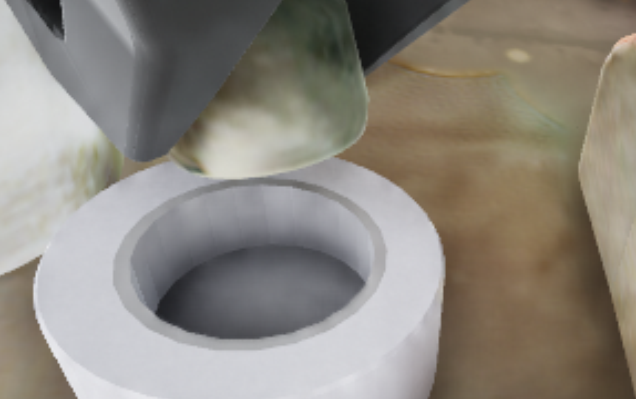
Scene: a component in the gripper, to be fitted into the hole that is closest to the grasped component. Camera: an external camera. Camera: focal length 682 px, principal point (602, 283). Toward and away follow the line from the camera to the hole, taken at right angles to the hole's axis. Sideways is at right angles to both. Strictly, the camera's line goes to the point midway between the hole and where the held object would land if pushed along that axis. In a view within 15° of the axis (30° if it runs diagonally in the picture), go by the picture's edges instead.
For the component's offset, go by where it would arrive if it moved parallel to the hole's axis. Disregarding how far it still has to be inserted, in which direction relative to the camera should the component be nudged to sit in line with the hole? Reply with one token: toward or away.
toward
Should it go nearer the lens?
Yes
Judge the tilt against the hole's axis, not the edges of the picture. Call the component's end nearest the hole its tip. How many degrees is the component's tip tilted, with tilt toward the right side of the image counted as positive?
9°
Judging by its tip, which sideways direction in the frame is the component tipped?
Right
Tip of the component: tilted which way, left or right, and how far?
9° to the right
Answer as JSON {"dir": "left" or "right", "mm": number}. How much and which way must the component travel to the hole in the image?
{"dir": "left", "mm": 3.3}
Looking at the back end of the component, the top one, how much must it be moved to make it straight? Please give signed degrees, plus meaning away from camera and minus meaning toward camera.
-14°
